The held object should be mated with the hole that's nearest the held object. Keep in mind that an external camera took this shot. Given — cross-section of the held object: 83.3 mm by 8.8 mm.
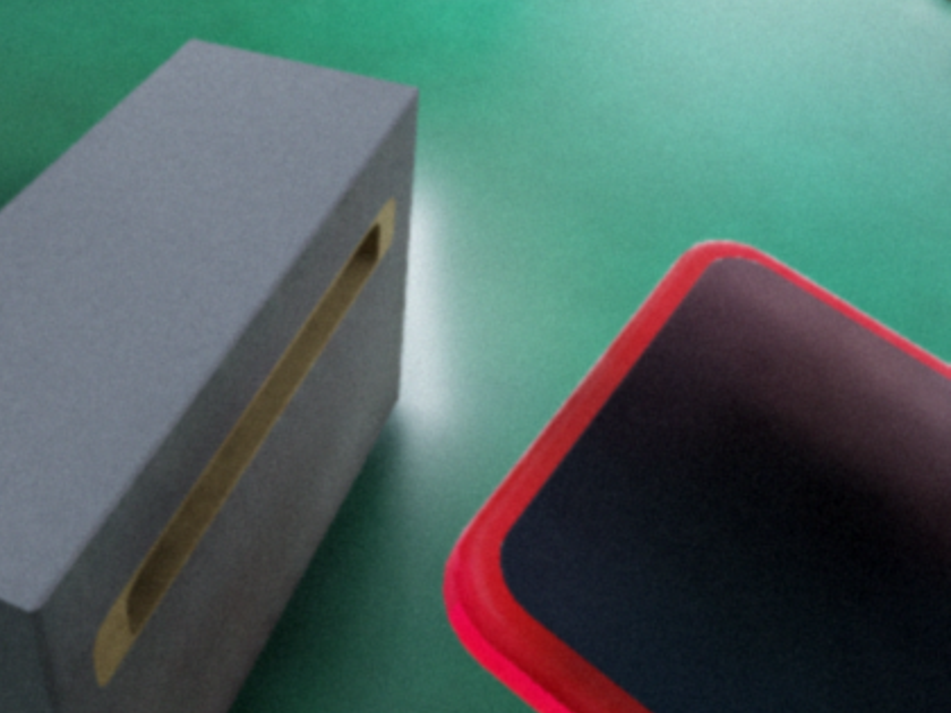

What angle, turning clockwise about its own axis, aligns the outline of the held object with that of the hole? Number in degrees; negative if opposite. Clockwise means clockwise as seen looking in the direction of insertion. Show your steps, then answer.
Across its leading end, its midline runs from [438, 564] to [687, 247]
Matched to the hole, that would run from [441, 559] to [683, 253]
So it's rolled about 2° anticlockwise
So: 2

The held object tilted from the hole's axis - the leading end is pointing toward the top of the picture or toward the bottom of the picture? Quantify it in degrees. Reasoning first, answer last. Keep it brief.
Leading end at [580, 383]
30 mm back along its center line: [787, 528]
If it were straight, that would be at [822, 457]
The difference has a component of 78.3 px toward the bottom of the picture
At about 8.04 px/mm, that's 78.3 / 8.04 = 9.7 mm
Its tail end leans asin(9.7 / 30) = 19° that way, so its leading end points toward the top of the picture
So: up, 19 degrees

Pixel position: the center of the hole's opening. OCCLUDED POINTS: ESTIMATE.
[275, 394]

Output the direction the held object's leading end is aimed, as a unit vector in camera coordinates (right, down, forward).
[-0.76, -0.54, 0.37]

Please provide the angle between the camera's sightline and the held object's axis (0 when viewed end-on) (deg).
87 degrees

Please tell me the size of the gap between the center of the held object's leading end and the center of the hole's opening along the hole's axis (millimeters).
41.4 mm

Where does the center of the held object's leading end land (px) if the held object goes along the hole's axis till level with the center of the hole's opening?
[300, 298]
